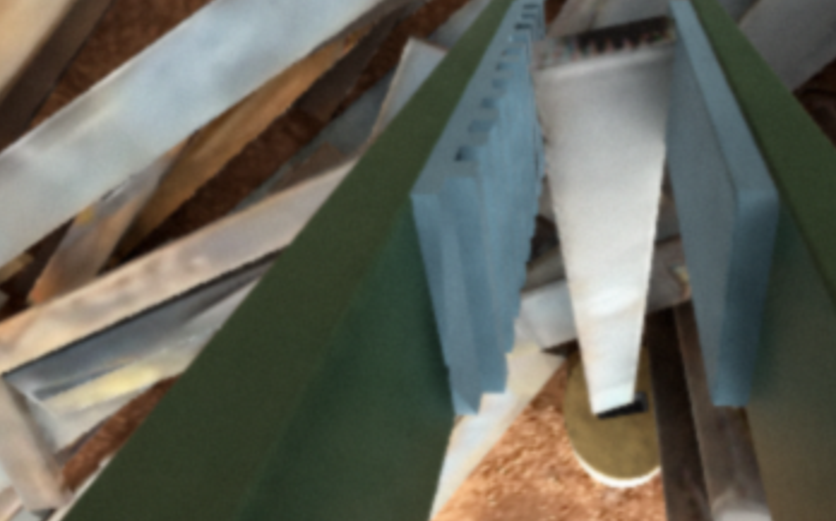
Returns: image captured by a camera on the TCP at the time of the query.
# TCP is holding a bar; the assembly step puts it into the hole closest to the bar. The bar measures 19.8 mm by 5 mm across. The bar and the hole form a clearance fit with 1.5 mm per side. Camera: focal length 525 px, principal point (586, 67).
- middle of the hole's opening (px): (622, 405)
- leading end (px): (611, 402)
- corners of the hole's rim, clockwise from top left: (597, 399), (643, 391), (647, 411), (600, 418)
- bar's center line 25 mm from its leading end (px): (611, 391)
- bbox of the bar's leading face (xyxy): [589, 390, 633, 414]
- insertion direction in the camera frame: [0.02, 0.68, 0.73]

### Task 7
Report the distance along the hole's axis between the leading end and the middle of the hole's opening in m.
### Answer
Unclear from nearly end-on: roughly 0.0000 to 0.0300 m. A look from the side would help.
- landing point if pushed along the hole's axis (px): (611, 406)

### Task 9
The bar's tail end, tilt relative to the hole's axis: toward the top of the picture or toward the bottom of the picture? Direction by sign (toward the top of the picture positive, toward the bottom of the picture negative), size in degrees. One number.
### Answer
-1

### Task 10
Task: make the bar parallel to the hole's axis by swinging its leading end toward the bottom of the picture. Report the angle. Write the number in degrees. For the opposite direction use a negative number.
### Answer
1

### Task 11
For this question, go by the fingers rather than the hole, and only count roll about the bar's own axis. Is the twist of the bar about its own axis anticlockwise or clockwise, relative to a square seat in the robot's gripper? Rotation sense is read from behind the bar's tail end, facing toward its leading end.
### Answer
anticlockwise

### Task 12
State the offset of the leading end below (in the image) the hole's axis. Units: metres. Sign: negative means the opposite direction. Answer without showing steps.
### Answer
0.0004

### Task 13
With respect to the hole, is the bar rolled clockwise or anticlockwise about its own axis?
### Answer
anticlockwise

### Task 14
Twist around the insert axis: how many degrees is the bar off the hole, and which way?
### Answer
7°, counterclockwise

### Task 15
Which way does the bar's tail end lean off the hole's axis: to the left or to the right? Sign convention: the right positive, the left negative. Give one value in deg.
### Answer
-1
